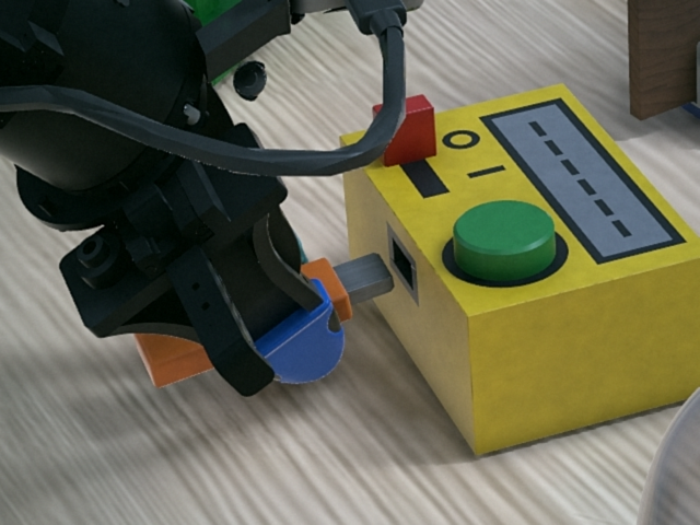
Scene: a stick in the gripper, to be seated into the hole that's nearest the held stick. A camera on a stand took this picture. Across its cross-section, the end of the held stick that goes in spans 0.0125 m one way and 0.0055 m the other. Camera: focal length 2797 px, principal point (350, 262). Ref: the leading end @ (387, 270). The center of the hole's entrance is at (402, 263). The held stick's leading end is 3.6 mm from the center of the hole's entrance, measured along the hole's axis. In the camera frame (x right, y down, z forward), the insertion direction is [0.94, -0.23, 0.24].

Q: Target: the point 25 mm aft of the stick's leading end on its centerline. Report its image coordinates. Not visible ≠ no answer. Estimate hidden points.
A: (303, 300)
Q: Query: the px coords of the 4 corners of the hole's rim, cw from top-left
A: (392, 239), (410, 265), (412, 288), (394, 262)
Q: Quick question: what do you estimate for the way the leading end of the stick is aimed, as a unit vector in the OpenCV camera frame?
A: [0.93, -0.33, 0.16]
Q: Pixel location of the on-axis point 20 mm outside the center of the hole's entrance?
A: (334, 280)
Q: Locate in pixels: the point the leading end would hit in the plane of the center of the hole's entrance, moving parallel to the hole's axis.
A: (399, 267)
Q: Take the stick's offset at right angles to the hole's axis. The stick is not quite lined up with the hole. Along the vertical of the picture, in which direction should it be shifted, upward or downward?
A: Upward
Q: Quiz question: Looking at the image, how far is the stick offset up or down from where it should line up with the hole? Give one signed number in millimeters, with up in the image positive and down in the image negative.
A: -1 mm
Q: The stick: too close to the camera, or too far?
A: Too far
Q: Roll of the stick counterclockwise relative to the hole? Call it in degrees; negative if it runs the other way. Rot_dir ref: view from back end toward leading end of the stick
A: -6
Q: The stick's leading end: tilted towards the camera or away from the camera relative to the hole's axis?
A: Towards
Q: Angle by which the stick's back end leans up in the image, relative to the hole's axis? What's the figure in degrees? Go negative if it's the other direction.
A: -6
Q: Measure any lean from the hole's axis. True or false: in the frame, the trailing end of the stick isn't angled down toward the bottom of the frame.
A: False
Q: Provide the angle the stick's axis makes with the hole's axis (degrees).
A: 7
